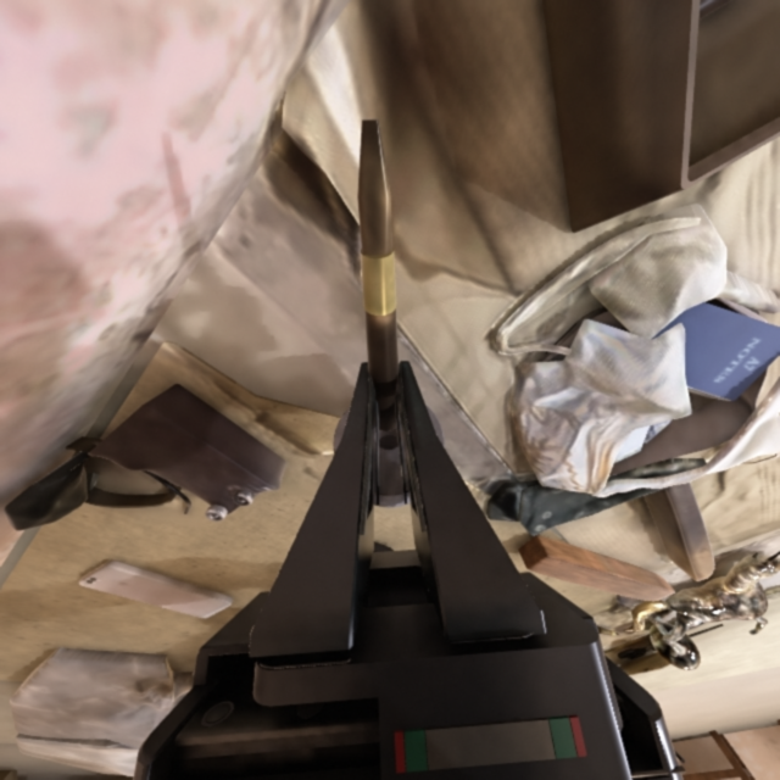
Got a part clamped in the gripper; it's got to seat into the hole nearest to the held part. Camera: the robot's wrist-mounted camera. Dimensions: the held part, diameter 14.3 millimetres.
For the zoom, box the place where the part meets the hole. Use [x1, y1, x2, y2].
[300, 350, 440, 490]
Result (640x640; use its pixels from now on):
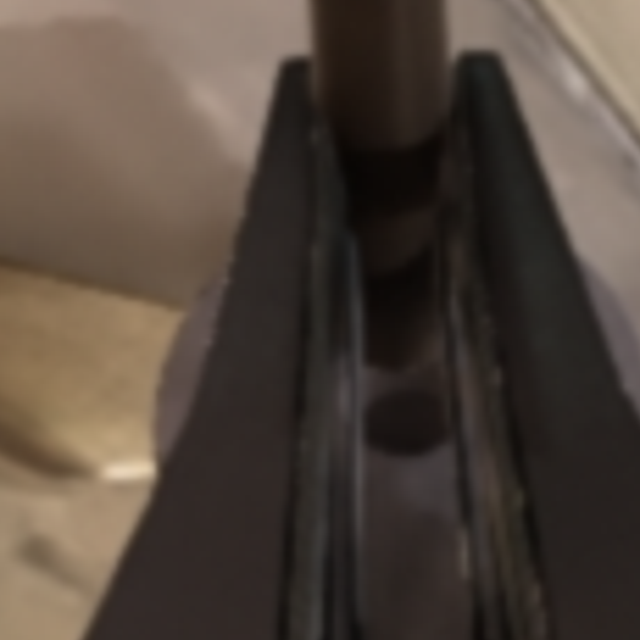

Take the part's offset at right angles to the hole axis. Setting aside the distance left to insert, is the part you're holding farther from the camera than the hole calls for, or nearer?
Farther

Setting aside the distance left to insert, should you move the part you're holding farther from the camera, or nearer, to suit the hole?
Nearer
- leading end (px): (395, 322)
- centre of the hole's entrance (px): (405, 396)
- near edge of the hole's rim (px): (409, 458)
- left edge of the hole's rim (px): (340, 401)
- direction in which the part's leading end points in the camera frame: [0.02, 0.58, 0.82]
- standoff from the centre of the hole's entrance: 9 mm
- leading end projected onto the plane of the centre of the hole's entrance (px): (398, 356)
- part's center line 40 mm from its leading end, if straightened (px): (379, 99)
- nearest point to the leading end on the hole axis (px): (403, 363)
